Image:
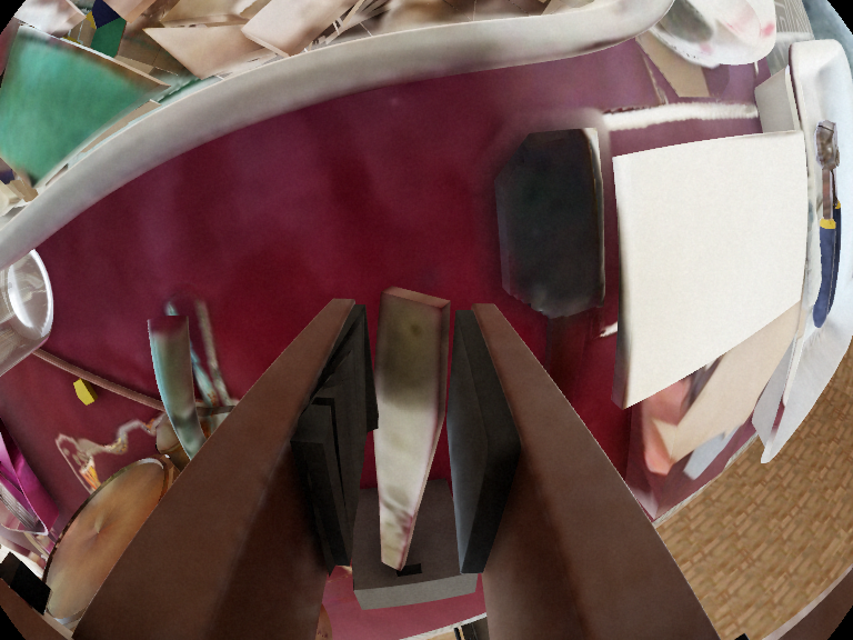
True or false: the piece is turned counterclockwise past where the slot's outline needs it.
False
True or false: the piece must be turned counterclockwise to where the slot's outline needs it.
True
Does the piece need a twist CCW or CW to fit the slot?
It needs a 38° twist CCW.
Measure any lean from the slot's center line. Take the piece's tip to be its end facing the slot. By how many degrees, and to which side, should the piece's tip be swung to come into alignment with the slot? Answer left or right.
6 degrees, right
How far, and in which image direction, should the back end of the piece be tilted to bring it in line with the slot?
6° to the left
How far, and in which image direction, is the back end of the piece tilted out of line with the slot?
6° to the right
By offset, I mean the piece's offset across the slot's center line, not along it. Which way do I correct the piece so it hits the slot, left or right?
right
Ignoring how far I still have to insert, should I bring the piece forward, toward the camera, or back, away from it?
I should bring it forward.
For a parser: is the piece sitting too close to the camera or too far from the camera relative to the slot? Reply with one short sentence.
It is too far from the camera.
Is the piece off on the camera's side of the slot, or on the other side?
the other side
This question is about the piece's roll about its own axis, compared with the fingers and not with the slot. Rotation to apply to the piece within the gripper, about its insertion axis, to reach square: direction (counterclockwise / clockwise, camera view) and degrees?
counterclockwise, 28°
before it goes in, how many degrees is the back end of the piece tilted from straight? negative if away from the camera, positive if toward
+9°
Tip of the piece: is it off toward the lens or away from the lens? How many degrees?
Away from the lens, 9°
